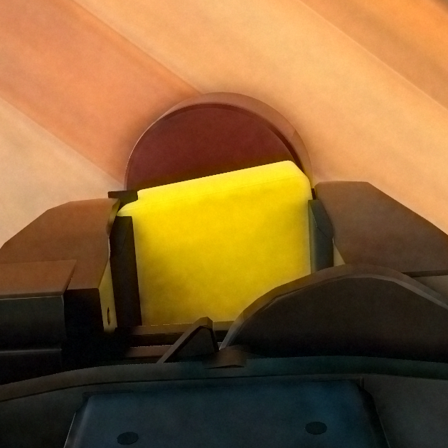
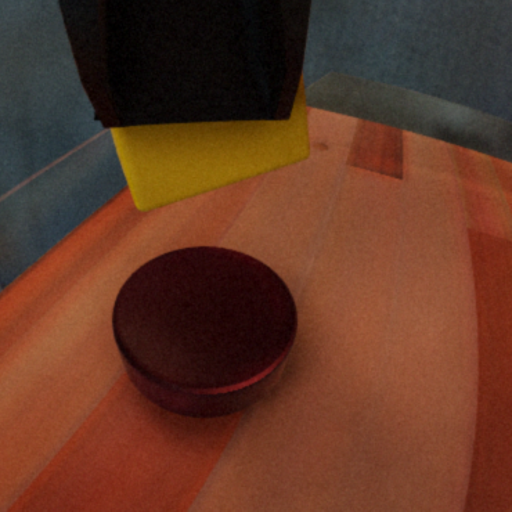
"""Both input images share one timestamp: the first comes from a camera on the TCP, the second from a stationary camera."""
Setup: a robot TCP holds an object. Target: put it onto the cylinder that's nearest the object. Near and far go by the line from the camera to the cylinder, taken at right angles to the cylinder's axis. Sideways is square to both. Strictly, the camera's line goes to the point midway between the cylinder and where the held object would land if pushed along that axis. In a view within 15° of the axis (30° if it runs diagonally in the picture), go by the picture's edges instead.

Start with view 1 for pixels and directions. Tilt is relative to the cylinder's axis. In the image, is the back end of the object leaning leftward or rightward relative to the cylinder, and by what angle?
Rightward, 3°

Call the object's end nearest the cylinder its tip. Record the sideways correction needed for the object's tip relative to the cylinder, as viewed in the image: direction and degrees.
Right, 3°

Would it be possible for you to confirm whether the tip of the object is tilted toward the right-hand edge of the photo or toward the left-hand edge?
It is tilted toward the left-hand edge.

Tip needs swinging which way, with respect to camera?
Toward the camera.

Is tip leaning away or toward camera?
away

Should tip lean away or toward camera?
toward

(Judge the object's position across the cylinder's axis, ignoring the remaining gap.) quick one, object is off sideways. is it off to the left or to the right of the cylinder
to the right

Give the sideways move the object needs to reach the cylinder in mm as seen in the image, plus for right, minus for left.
-8.0 mm

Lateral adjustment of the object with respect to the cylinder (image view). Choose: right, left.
Left
